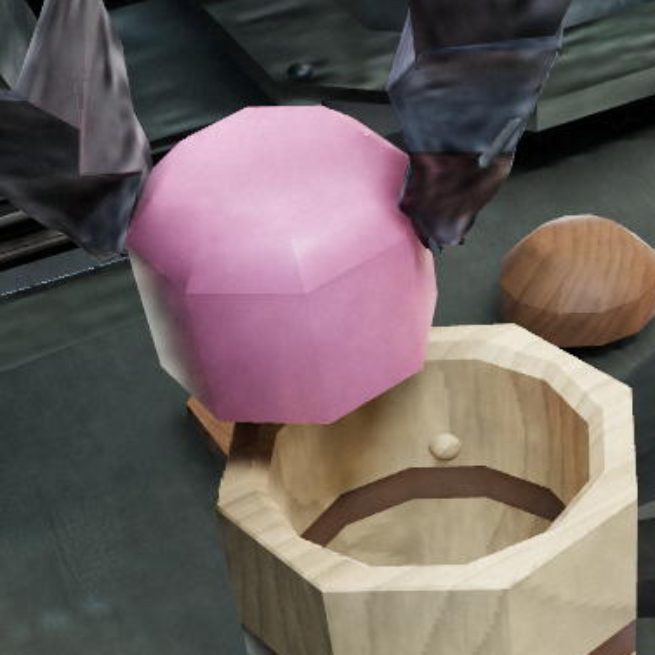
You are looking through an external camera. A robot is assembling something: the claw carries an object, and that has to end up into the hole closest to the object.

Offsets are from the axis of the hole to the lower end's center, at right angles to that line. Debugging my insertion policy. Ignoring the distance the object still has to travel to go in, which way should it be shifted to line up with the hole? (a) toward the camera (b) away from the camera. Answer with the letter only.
a
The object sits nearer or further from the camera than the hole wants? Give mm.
Further, 8.6 mm.
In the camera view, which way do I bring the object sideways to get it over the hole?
To the right
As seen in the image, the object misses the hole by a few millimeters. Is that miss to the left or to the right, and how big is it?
To the left, 11.2 mm
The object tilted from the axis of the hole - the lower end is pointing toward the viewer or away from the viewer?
away
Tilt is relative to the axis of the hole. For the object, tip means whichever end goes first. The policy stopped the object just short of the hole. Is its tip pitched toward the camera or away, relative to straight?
Its tip is pitched away from the camera.
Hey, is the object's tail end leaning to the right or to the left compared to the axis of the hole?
left
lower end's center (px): (306, 362)
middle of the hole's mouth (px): (425, 447)
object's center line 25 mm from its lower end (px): (265, 161)
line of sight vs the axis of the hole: 51°
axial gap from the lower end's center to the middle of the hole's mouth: 6.3 mm
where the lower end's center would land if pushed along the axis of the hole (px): (313, 410)
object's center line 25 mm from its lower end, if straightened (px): (272, 146)
